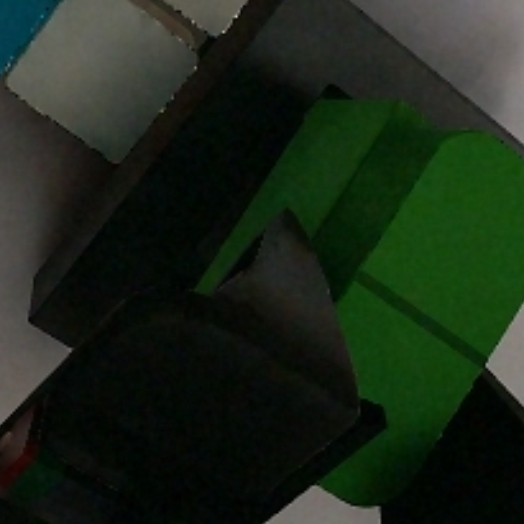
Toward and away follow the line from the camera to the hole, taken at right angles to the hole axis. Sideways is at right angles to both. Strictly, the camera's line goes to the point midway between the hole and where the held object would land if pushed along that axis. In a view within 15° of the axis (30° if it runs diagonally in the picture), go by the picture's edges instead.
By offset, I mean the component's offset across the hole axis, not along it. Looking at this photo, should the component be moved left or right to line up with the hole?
It should be moved right.
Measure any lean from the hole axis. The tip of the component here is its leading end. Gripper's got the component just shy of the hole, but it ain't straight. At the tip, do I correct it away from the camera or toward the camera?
Toward
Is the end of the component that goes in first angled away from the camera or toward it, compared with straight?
away
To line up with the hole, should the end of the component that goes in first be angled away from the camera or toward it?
toward
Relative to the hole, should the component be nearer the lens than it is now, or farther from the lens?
Farther
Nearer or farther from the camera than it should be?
nearer
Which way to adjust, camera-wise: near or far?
Far.
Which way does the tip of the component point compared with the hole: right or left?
Left
